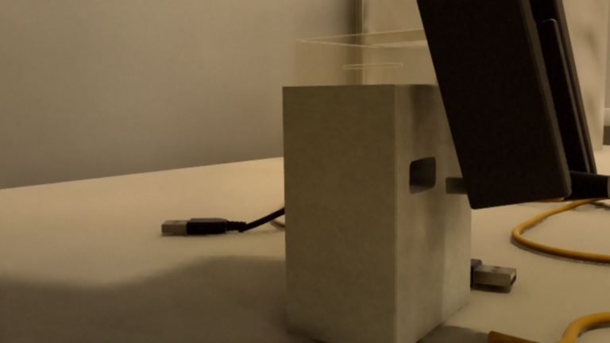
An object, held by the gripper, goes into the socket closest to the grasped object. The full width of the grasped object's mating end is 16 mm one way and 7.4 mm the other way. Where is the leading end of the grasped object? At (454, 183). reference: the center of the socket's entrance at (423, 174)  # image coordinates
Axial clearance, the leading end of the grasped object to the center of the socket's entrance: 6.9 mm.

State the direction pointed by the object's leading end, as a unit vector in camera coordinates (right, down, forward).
[-0.81, -0.01, 0.59]
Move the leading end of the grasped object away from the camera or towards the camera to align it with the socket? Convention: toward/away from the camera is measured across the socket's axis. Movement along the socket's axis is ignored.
towards
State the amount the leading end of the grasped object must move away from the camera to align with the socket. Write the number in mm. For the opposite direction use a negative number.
-5.6
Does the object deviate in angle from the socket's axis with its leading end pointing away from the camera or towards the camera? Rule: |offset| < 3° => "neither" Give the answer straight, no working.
neither
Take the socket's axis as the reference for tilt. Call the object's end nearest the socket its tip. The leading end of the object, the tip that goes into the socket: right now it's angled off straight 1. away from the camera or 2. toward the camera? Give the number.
1
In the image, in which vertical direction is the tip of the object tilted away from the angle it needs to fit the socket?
Down
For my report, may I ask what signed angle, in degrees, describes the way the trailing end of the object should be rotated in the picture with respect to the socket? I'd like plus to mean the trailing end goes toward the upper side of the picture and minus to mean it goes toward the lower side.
-3°
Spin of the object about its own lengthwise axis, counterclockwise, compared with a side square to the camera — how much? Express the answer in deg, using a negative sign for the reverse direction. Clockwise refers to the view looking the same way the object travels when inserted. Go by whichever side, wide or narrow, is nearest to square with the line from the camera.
6
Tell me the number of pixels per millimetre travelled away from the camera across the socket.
1.5
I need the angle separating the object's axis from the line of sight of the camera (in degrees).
67°
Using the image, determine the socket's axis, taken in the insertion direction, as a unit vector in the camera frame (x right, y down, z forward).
[-0.83, -0.05, 0.56]
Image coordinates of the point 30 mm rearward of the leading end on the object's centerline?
(569, 185)
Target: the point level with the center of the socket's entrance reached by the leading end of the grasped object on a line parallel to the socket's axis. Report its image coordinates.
(430, 182)
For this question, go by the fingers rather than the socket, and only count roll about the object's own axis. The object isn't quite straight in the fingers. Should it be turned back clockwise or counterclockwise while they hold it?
It should be turned back counterclockwise, 6 degrees.
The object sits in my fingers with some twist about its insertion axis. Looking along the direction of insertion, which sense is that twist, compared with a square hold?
Clockwise
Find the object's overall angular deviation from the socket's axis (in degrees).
3°
